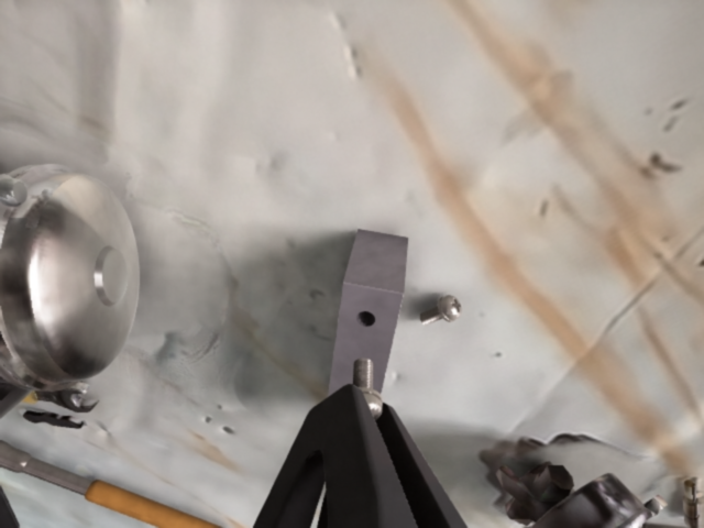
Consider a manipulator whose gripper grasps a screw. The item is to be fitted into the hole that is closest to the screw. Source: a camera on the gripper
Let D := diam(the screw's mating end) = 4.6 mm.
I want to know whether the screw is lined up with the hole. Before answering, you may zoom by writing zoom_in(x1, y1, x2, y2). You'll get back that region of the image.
zoom_in(290, 270, 450, 430)
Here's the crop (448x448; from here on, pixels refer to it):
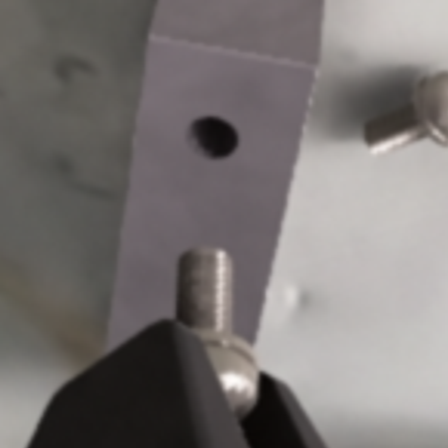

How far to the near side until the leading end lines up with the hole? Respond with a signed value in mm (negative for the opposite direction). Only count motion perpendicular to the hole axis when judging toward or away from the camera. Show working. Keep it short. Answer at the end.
Leading end at x=204, y=260, hole at x=211, y=138
Gap along the axis ≈ 20.5 mm
Pushed straight in, it lands at x=229, y=114
Its miss has a component of 26.1 px to the near side
Scale that way ≈ 7.87 px/mm
Offset = 26.1 / 7.87 = 3.3 mm
Answer: -3.3

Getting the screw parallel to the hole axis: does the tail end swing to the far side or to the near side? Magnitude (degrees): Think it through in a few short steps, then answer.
If it were straight, the screw would be seen about 44° from end-on
It's seen about 51° from end-on
Its tail end leans 51 - 44 = 7° to the far side, so its leading end points to the near side
Answer: 7 degrees to the near side

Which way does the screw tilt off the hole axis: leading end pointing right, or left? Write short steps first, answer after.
Leading end at x=204, y=260
10 mm back along its center line: x=202, y=361
If it were straight, that would be at x=189, y=349
The difference has a component of 14.6 px right
At about 12.7 px/mm, that's 14.6 / 12.7 = 1.1 mm
Its tail end leans asin(1.1 / 10) = 6° that way, so its leading end points left
Answer: Left

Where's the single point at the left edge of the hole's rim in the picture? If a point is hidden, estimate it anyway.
x=185, y=133

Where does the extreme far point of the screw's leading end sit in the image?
x=201, y=277

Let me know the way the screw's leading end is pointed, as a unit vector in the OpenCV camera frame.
[0.04, -0.63, 0.77]

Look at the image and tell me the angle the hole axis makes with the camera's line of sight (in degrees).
39

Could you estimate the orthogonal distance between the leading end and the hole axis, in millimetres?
3.6

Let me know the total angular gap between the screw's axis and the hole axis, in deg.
9
